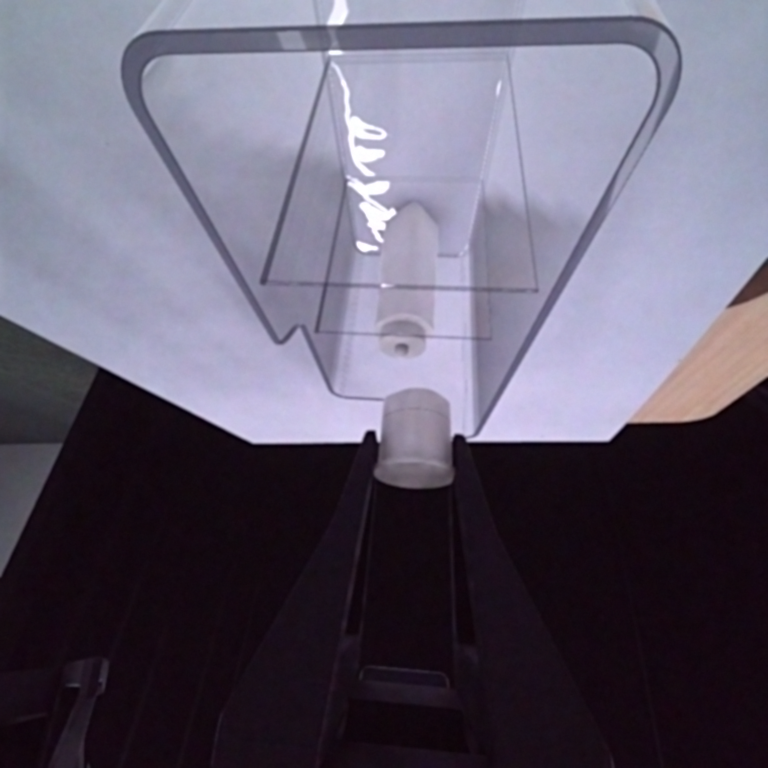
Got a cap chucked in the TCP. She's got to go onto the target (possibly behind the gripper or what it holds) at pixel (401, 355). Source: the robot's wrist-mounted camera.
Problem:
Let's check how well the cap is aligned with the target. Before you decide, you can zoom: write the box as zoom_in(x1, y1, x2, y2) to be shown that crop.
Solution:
zoom_in(300, 310, 490, 500)
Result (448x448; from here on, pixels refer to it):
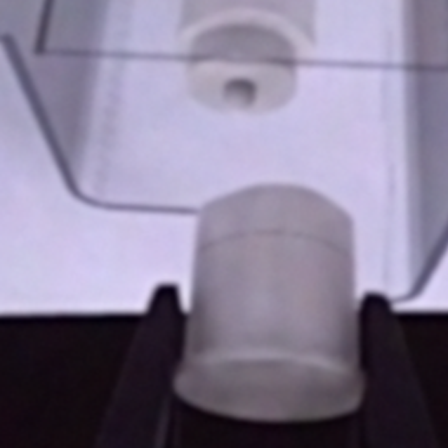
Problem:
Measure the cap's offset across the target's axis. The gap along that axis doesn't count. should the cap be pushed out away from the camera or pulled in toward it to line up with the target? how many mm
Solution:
pushed out away from the camera, 2.0 mm
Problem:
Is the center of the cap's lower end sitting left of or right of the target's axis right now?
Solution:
Right
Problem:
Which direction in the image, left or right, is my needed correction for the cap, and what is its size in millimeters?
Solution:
Left, 6.8 mm
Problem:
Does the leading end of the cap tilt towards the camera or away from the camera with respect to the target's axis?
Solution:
Away
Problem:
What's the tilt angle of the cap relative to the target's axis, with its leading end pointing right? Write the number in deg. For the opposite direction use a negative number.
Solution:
-1
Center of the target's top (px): [239, 106]
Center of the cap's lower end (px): [274, 224]
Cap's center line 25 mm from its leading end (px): [270, 383]
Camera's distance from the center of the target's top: 14.4 cm
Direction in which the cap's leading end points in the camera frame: [0.07, -0.85, 0.53]
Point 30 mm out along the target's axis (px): [226, 278]
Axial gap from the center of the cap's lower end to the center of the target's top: 21.6 mm
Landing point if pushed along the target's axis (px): [280, 102]
